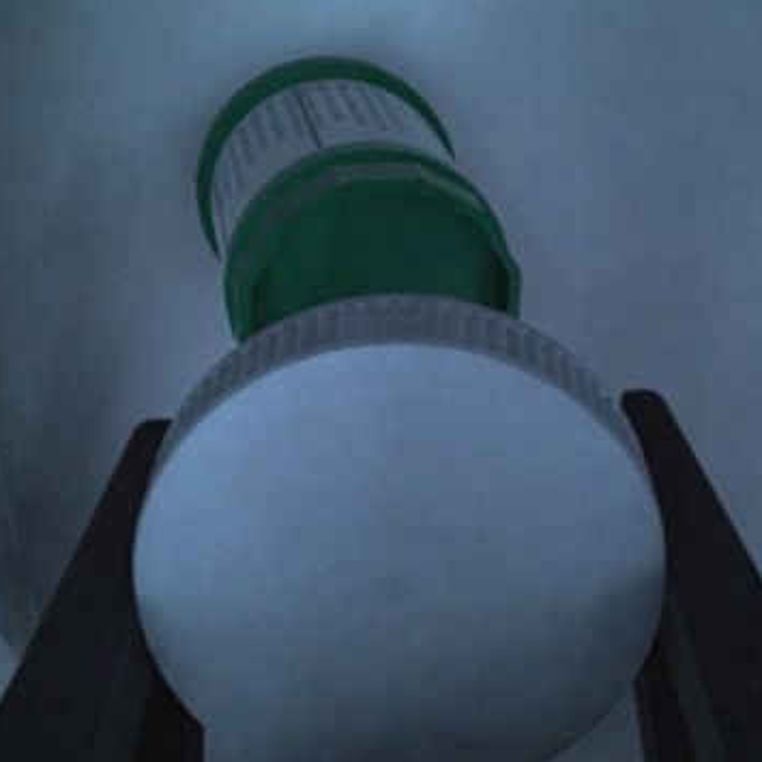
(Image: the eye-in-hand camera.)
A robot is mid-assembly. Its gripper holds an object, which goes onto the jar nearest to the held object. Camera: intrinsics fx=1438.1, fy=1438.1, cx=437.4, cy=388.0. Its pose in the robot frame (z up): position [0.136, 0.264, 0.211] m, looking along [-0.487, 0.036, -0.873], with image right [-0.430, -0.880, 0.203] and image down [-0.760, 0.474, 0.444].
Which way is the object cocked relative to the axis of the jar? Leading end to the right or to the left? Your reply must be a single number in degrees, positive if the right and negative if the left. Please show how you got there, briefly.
Leading end at [401, 531]
10 mm back along its center line: [400, 596]
If it were straight, that would be at [425, 601]
The difference has a component of 21.2 px to the left
At about 13.3 px/mm, that's 21.2 / 13.3 = 1.6 mm
Its rear end leans asin(1.6 / 10) = 9° that way, so its leading end points to the right
Answer: 9
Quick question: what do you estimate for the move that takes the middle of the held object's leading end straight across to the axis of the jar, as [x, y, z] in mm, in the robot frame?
[-10.2, -4.3, 0.0]
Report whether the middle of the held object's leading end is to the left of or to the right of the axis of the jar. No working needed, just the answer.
Left
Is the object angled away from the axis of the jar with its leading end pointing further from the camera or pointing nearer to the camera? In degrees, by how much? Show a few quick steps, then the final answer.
Leading end at [401, 531]
10 mm back along its center line: [400, 596]
If it were straight, that would be at [425, 601]
The difference has a component of 12.2 px nearer to the camera
At about 10.75 px/mm, that's 12.2 / 10.75 = 1.1 mm
Its rear end leans asin(1.1 / 10) = 6° that way, so its leading end points further from the camera
Answer: Further, 6°
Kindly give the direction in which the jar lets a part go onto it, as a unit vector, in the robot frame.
[0.00, 0.00, -1.00]
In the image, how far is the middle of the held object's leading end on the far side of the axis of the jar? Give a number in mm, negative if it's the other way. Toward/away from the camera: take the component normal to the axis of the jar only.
-9.4
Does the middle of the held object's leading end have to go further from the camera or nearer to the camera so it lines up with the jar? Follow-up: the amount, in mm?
Further, 9.4 mm
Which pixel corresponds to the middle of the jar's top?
[382, 315]
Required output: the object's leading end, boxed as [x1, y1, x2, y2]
[149, 296, 652, 735]
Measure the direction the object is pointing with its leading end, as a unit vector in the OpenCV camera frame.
[-0.02, -0.40, 0.92]
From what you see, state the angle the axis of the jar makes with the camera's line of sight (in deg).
26°
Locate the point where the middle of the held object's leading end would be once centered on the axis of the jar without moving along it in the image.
[499, 592]
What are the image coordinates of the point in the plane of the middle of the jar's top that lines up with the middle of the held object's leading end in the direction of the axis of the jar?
[310, 265]
